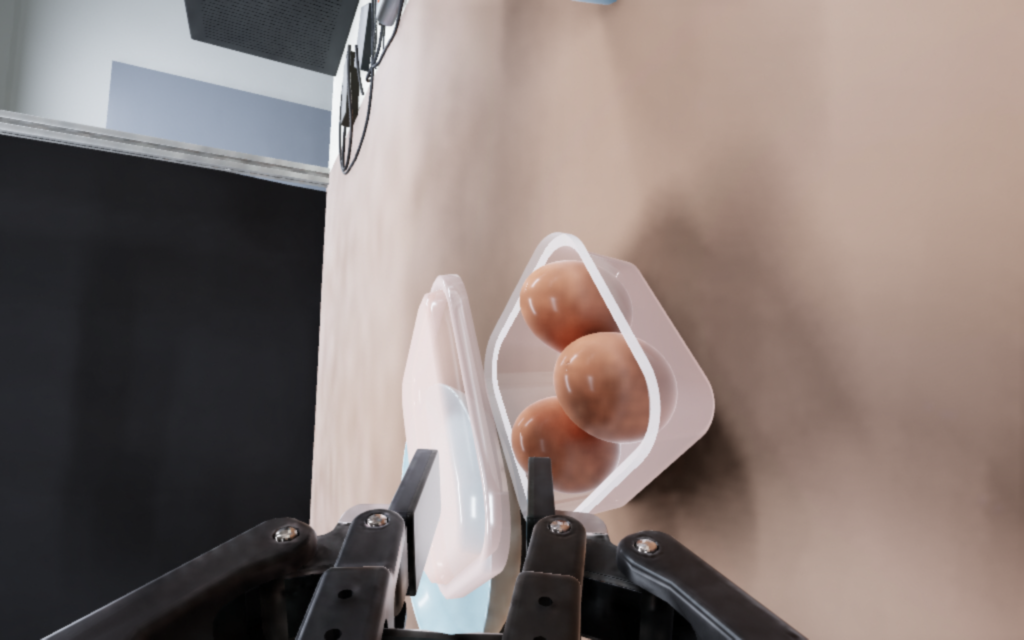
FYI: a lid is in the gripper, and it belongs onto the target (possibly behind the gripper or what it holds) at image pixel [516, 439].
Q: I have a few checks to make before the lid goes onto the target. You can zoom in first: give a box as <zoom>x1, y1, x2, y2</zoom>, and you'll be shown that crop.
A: <zoom>200, 130, 660, 590</zoom>
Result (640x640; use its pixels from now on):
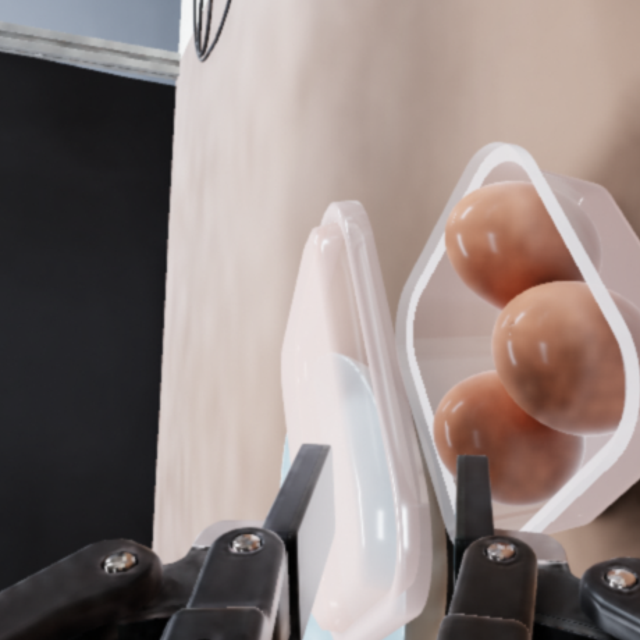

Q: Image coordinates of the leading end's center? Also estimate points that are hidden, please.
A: (354, 428)

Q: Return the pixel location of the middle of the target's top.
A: (439, 430)

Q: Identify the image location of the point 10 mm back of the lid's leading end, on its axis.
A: (318, 432)

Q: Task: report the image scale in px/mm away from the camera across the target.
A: 1.6

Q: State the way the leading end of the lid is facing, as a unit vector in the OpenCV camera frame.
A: [0.94, -0.03, 0.34]

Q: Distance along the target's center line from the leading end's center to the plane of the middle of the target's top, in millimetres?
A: 26.4 mm

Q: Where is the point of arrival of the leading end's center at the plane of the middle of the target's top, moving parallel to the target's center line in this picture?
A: (439, 424)

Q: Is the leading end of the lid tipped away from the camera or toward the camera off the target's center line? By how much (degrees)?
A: 8 degrees toward

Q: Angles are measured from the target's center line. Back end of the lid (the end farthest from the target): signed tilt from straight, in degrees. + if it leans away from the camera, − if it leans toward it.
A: 8°

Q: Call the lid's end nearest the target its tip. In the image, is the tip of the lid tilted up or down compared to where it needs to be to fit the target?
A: up

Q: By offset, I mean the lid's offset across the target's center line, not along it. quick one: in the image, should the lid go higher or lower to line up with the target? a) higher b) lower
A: b

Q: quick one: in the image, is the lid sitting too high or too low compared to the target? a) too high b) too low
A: a

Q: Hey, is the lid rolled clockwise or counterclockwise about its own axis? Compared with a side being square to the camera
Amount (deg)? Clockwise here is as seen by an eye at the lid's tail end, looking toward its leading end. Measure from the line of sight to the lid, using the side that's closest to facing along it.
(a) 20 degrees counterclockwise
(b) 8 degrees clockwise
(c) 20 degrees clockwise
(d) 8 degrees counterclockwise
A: a
